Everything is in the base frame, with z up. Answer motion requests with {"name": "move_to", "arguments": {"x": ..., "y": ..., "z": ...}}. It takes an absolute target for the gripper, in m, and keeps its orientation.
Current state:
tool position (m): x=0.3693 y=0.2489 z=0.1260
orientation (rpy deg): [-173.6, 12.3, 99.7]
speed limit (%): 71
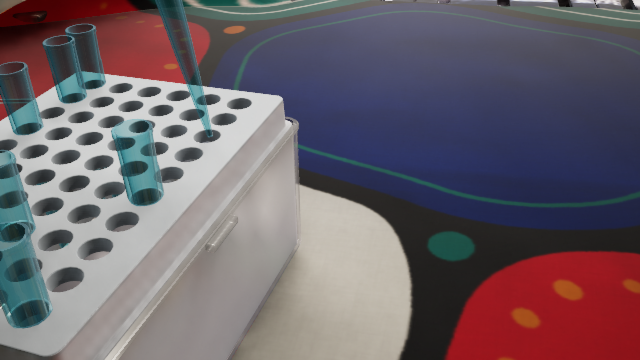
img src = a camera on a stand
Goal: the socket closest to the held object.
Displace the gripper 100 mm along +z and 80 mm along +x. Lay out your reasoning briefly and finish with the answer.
Now at x=0.3693 y=0.2489 z=0.1260
Move by x=0.0800 y=0.0000 z=0.1000
x: 0.3693 + 0.0800 = 0.4493
y: 0.2489 + 0.0000 = 0.2489
z: 0.1260 + 0.1000 = 0.2260
Final answer: {"name": "move_to", "arguments": {"x": 0.4493, "y": 0.2489, "z": 0.2260}}
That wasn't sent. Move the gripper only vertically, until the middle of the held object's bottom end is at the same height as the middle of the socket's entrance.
{"name": "move_to", "arguments": {"x": 0.3693, "y": 0.2489, "z": 0.1251}}
